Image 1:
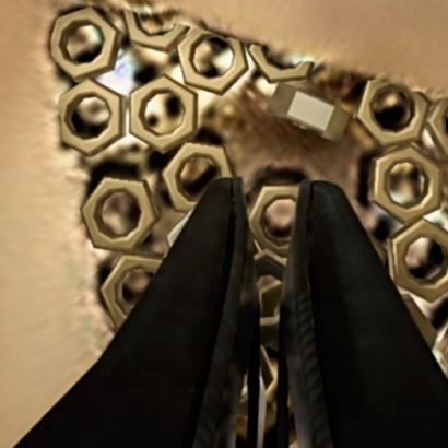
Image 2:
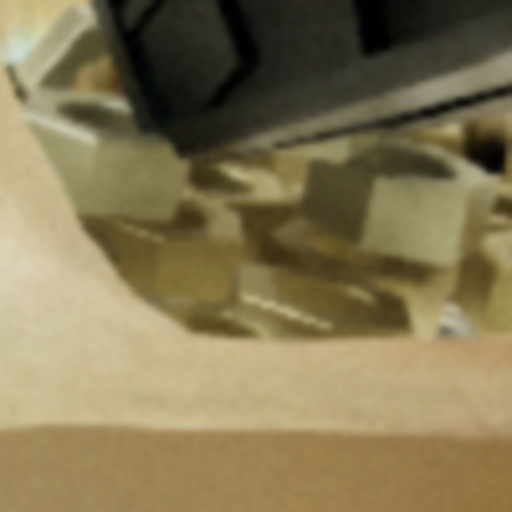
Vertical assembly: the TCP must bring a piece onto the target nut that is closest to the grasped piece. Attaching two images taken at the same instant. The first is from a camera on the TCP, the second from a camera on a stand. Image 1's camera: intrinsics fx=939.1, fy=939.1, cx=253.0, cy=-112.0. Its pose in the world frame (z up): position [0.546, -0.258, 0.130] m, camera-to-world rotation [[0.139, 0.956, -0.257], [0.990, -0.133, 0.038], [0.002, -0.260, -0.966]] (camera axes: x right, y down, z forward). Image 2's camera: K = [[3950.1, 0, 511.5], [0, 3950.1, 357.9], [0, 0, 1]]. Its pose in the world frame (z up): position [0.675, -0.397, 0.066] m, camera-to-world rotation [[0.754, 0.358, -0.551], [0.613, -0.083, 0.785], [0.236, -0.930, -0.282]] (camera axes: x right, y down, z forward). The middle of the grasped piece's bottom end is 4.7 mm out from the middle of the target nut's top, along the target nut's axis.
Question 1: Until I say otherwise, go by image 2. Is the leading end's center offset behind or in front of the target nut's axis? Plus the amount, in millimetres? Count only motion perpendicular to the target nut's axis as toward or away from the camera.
9.0 mm behind

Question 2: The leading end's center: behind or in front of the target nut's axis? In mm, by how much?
9.0 mm behind

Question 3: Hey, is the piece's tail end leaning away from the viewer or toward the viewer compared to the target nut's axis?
toward
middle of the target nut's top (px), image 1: (233, 375)
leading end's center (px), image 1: (265, 293)
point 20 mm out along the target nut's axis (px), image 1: (228, 429)
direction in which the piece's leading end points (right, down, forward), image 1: [0.02, 0.21, 0.98]
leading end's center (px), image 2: (283, 129)
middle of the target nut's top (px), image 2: (326, 294)
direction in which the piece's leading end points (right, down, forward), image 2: [-0.25, 0.91, 0.33]
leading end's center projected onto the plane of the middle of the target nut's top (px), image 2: (261, 224)
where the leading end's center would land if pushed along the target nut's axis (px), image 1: (265, 286)

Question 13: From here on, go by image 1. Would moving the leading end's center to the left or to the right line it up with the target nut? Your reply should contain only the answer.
left

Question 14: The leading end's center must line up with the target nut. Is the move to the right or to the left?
left
